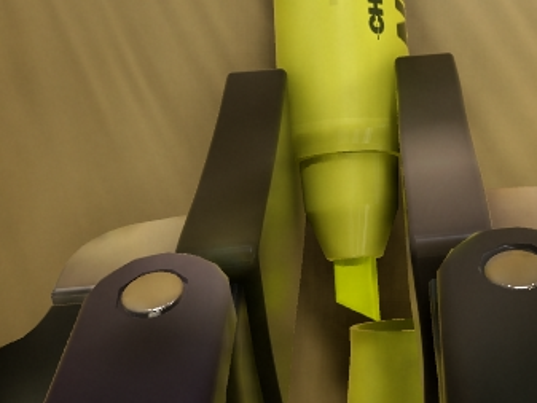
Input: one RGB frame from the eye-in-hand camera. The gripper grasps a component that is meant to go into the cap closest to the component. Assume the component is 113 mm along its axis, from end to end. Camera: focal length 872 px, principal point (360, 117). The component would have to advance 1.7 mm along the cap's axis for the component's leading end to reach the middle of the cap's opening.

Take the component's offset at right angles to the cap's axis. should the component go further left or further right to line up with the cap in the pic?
further right
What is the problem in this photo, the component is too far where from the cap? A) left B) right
A
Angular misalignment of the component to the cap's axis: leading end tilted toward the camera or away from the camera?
Toward
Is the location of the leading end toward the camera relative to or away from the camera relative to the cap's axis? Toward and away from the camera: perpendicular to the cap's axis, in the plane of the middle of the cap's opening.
Toward
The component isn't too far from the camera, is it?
No, it isn't.
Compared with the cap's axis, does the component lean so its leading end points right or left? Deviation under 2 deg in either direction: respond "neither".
neither
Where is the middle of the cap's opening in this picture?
(406, 324)
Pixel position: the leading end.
(366, 321)
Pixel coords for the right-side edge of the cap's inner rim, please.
(456, 321)
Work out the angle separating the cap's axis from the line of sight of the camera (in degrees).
83.8 deg
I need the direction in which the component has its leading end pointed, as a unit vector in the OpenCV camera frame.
[0.06, 0.98, -0.20]
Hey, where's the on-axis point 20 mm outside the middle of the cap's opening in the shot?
(396, 171)
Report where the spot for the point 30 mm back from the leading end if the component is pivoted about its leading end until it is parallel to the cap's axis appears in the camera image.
(352, 75)
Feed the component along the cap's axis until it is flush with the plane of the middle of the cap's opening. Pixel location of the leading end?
(367, 335)
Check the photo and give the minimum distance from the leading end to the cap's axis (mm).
11 mm
